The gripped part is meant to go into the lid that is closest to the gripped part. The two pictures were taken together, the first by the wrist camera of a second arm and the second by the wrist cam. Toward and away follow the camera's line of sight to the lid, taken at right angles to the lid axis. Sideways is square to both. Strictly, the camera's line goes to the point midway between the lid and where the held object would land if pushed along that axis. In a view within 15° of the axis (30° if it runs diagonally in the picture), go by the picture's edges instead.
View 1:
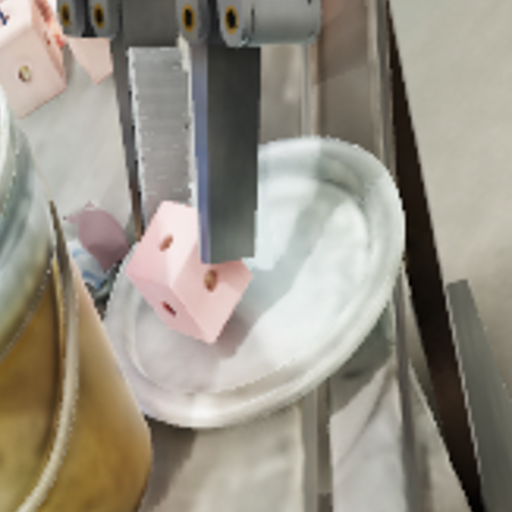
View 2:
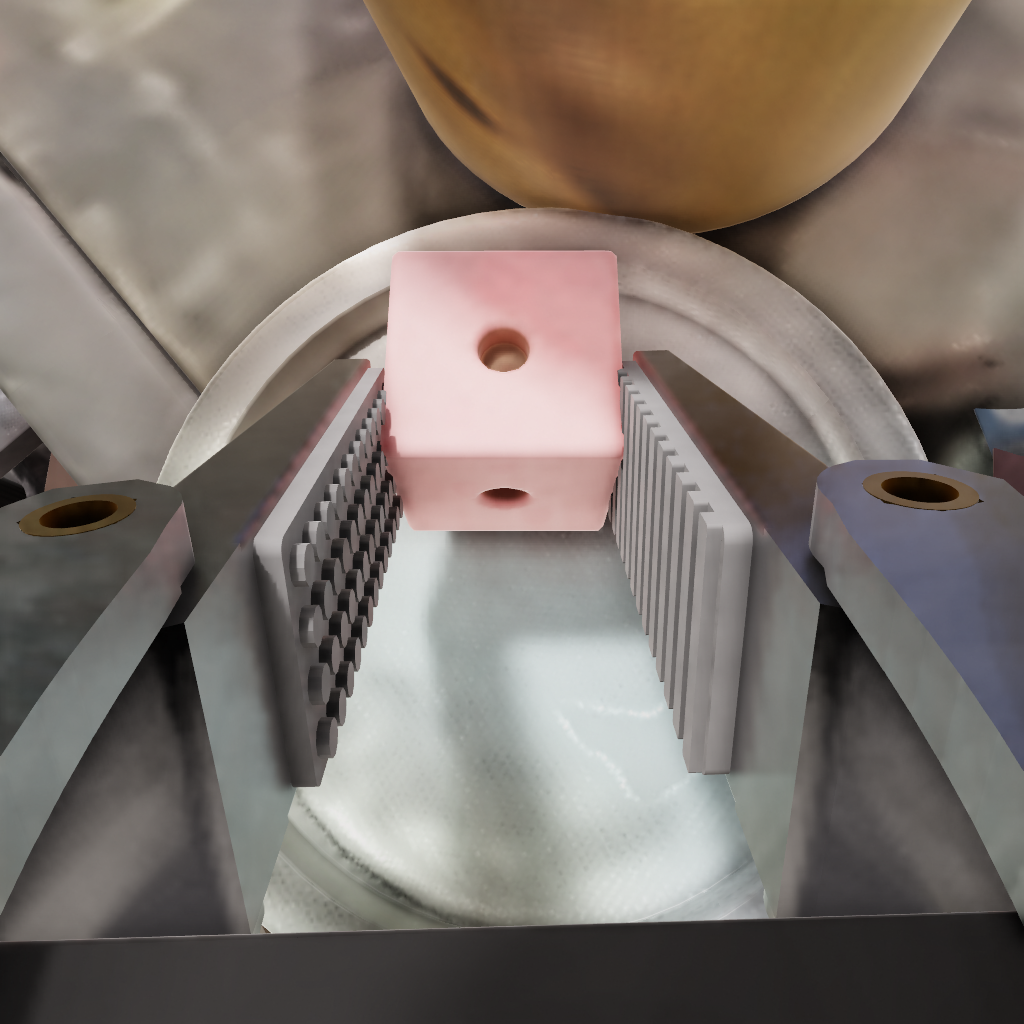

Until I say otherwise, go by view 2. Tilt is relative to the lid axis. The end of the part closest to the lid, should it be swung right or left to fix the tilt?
It should be swung right.
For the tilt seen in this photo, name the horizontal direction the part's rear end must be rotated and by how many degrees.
Left, 5°
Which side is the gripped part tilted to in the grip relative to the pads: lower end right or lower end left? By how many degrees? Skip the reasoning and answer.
0°
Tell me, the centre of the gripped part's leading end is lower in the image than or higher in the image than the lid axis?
higher
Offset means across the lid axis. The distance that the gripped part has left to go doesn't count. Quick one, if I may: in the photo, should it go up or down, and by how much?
Down, 20.4 mm
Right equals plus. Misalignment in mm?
-2.8 mm
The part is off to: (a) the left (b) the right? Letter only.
a
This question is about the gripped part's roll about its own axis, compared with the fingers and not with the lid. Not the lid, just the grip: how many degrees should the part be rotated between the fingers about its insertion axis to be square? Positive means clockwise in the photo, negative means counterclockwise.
-2°
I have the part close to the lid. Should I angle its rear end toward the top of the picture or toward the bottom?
Bottom
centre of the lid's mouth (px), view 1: (242, 272)
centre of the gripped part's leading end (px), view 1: (210, 303)
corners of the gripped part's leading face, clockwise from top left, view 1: (207, 262), (254, 276), (213, 345), (169, 329)
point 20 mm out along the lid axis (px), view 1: (221, 225)
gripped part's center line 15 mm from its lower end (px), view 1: (188, 273)
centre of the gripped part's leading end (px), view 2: (506, 444)
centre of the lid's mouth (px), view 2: (527, 576)
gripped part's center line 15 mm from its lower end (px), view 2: (505, 400)
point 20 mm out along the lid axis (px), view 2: (517, 557)
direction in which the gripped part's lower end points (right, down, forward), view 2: [0.01, 0.34, 0.94]
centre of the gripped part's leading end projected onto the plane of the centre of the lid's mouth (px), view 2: (509, 454)
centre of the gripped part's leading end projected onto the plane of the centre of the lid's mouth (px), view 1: (216, 314)
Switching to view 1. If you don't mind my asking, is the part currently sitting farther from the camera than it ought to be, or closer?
closer
